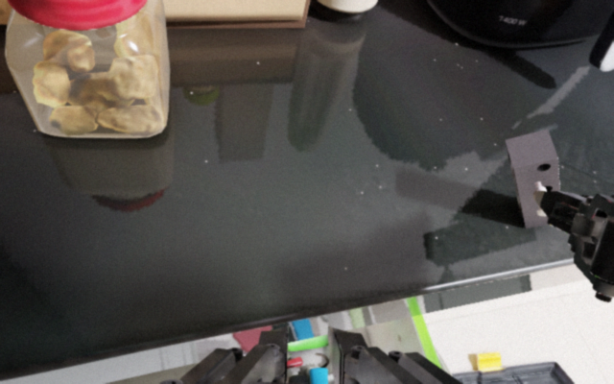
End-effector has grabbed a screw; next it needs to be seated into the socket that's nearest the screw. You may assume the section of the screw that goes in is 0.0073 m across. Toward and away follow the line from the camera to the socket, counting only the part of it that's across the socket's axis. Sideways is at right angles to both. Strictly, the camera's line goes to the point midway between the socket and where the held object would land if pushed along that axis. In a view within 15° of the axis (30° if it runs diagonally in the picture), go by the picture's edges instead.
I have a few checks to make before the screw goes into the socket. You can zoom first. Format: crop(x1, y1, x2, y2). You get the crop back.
crop(490, 120, 590, 220)
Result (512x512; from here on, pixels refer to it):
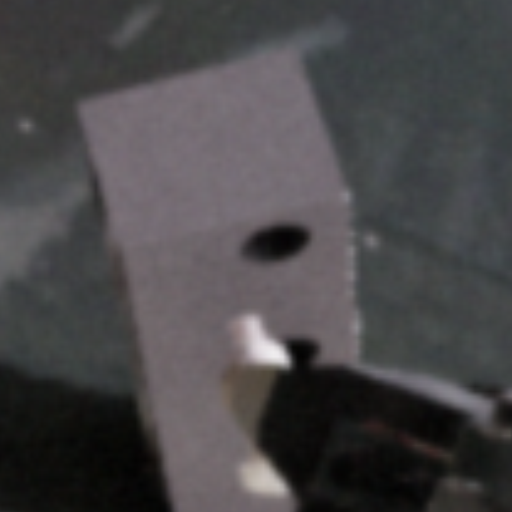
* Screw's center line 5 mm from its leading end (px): [253, 353]
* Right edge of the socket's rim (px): [310, 234]

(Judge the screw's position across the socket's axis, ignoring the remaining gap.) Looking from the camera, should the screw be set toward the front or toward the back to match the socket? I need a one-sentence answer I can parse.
It should be set toward the front.

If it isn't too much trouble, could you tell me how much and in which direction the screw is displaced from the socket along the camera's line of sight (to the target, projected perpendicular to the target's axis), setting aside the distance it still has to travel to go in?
6 mm away from the camera
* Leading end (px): [243, 321]
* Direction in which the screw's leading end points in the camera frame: [0.04, -0.84, 0.55]
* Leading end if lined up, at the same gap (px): [289, 286]
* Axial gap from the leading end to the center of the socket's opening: 0.007 m
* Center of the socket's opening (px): [275, 244]
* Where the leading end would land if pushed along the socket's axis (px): [230, 279]
